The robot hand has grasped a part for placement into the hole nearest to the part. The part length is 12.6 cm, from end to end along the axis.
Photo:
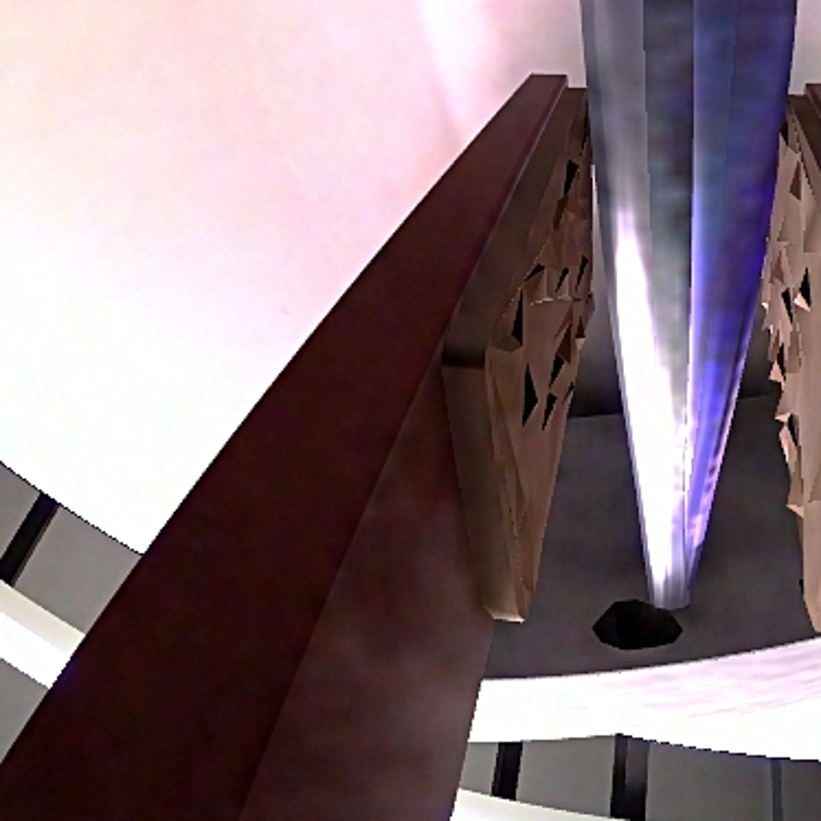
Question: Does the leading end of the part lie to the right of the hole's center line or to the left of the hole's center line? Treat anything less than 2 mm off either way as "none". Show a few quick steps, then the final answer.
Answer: Leading end at (670, 601), hole at (636, 624)
Gap along the axis ≈ 0.1 mm
Pushed straight in, it lands at (670, 602)
Its miss has a component of 33.7 px to the right
Scale that way ≈ 6.69 px/mm
Offset = 33.7 / 6.69 = 5.0 mm
Final answer: right
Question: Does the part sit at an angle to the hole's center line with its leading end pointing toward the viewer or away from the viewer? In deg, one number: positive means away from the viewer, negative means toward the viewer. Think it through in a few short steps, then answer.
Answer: Leading end at (670, 601)
50 mm back along its center line: (678, 369)
If it were straight, that would be at (677, 395)
The difference has a component of 26.9 px away from the viewer
At about 6.98 px/mm, that's 26.9 / 6.98 = 3.9 mm
Its tail end leans asin(3.9 / 50) = 4° that way, so its leading end points toward the viewer
Final answer: -4
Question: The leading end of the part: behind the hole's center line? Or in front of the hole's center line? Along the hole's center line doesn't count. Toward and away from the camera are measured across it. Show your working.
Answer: Leading end at (670, 601), hole at (636, 624)
Gap along the axis ≈ 0.1 mm
Pushed straight in, it lands at (670, 602)
Its miss has a component of 22.0 px away from the viewer
Scale that way ≈ 5.67 px/mm
Offset = 22.0 / 5.67 = 3.9 mm
Final answer: behind
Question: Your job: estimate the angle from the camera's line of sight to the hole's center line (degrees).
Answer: 23
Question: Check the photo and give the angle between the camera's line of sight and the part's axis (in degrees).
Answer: 30
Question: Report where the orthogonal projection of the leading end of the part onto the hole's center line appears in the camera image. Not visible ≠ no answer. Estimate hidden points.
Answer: (636, 623)
